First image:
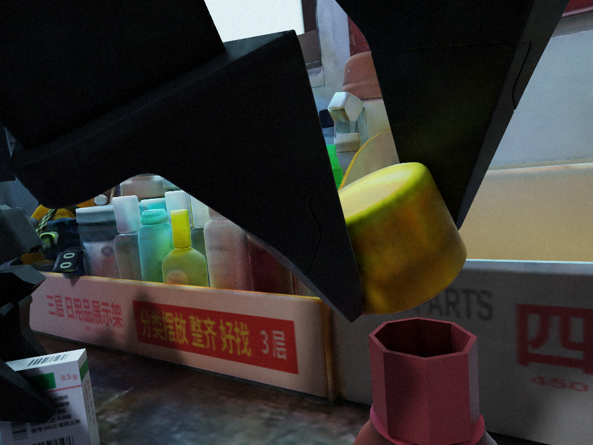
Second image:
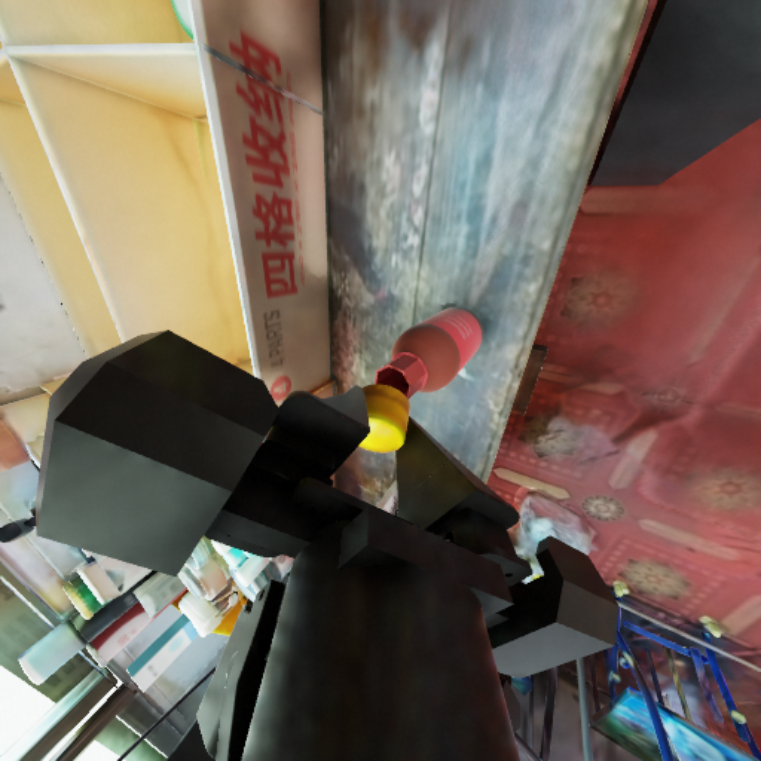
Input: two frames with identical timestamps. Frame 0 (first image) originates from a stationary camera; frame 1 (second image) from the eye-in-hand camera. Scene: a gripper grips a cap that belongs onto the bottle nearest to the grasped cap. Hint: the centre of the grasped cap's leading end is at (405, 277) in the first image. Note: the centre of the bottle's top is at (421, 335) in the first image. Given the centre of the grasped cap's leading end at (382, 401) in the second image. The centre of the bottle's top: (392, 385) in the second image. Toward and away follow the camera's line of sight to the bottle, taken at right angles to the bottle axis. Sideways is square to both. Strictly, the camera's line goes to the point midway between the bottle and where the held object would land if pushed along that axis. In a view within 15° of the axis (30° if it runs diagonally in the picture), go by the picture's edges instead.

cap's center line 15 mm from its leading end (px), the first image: (380, 230)
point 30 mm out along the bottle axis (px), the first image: (416, 229)
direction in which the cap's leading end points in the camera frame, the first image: [0.50, 0.83, 0.24]
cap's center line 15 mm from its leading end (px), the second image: (378, 420)
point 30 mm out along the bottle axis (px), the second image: (367, 404)
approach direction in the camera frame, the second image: [0.51, -0.37, 0.77]
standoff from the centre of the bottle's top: 17.7 mm
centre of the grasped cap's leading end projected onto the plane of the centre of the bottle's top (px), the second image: (396, 390)
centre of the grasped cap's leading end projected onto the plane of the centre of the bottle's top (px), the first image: (408, 339)
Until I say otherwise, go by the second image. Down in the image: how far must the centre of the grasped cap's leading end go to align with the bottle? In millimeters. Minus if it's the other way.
-4.4
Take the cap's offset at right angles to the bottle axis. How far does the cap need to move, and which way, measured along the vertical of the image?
4.4 mm toward the top
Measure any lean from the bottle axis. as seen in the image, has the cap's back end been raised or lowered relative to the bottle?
it's been lowered.
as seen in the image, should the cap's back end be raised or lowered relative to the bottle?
it should be raised.
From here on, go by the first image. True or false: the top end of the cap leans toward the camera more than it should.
True
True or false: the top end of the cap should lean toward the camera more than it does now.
False
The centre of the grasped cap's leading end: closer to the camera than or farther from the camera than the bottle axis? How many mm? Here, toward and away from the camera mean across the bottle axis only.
2.9 mm closer
